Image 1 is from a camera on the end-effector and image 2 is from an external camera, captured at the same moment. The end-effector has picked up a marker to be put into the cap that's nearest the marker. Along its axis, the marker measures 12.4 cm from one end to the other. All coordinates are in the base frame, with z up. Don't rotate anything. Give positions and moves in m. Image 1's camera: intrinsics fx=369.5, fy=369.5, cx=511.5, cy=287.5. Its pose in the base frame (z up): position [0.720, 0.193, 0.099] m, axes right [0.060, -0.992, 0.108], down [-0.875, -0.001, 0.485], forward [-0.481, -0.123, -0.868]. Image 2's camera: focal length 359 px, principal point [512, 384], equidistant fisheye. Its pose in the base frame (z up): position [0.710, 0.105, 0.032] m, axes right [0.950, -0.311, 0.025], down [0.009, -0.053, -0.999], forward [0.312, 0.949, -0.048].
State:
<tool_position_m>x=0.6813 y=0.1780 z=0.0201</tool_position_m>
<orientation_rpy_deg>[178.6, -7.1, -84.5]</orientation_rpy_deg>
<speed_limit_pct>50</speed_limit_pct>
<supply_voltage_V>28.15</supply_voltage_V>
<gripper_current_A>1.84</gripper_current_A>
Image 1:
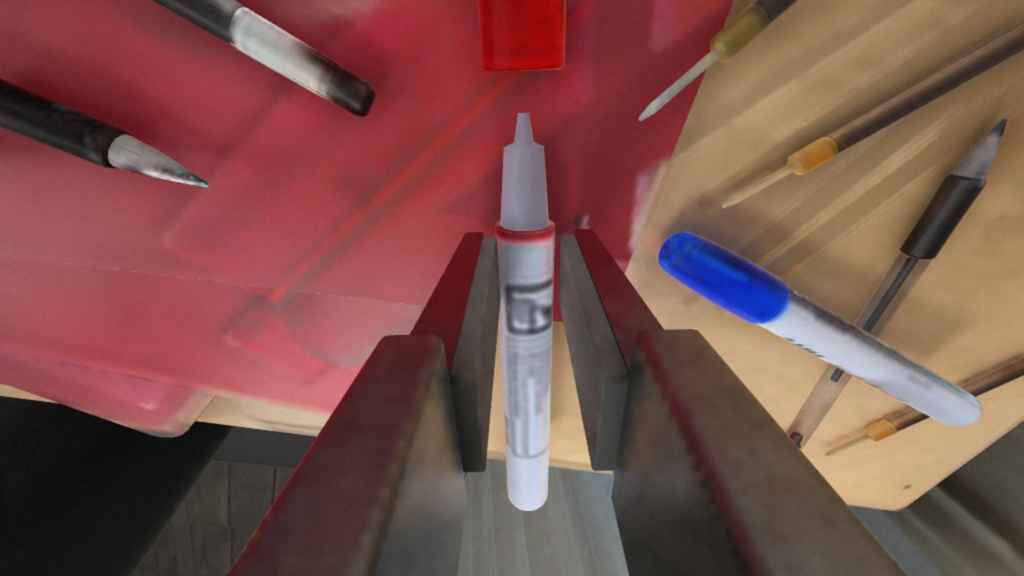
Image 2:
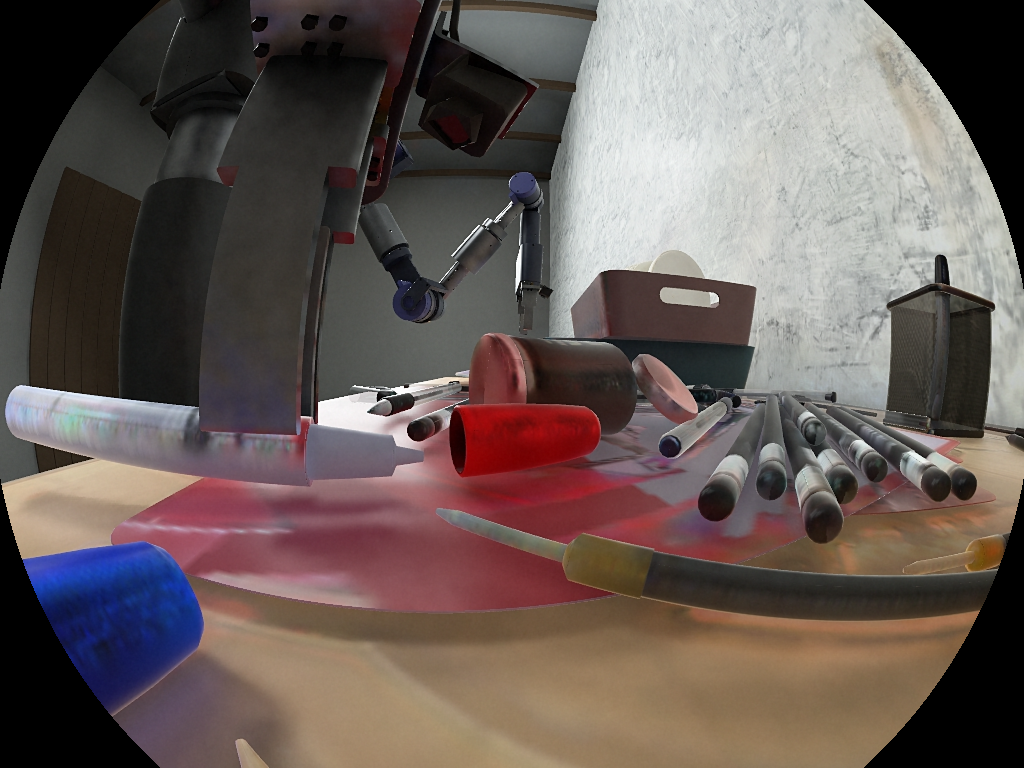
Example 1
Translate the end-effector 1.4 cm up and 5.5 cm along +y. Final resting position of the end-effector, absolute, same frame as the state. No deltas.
x=0.6813 y=0.2330 z=0.0341
